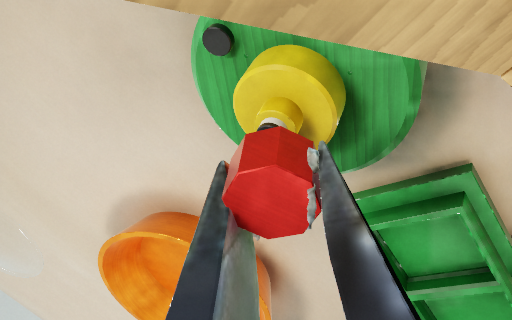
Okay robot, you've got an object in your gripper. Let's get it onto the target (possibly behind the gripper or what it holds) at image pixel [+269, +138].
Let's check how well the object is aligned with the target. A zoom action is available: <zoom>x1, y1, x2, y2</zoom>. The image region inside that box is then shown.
<zoom>210, 80, 360, 230</zoom>
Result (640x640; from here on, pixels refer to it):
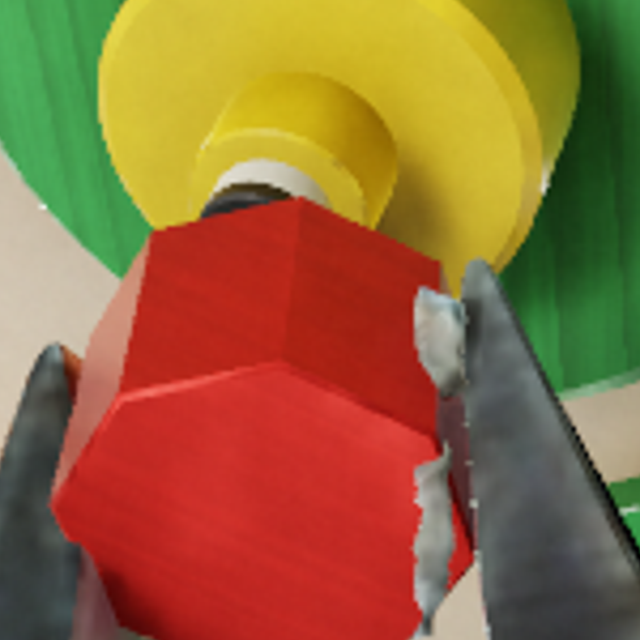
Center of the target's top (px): [255, 249]
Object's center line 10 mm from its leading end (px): [270, 472]
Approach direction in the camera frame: [0.33, -0.62, 0.71]
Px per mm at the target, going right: 16.5
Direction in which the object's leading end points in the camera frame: [0.11, -0.61, 0.79]
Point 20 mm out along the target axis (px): [139, 466]
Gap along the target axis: 0.012 m
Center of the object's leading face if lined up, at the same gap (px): [187, 375]
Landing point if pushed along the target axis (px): [347, 226]
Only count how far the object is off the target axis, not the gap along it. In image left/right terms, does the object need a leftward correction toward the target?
Yes
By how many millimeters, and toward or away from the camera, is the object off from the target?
5 mm toward the camera.
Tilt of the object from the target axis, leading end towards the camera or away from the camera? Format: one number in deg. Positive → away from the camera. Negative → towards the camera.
8
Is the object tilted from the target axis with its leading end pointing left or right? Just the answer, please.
Left
